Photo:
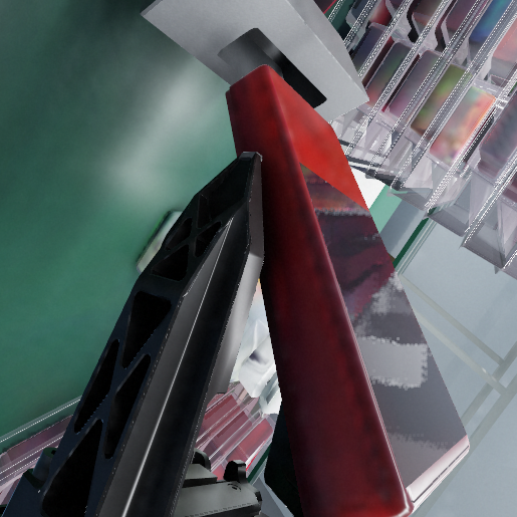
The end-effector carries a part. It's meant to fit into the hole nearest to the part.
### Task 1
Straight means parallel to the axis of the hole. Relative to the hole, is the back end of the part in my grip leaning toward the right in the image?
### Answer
Yes
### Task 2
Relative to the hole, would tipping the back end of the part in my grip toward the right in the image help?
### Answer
No
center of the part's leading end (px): [284, 108]
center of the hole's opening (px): [277, 79]
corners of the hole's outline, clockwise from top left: [215, 53], [255, 25], [328, 100], [294, 119]
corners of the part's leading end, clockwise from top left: [224, 87], [264, 59], [332, 125], [298, 145]
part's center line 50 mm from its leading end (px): [319, 216]
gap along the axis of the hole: 17.8 mm
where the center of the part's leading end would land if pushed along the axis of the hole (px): [277, 79]
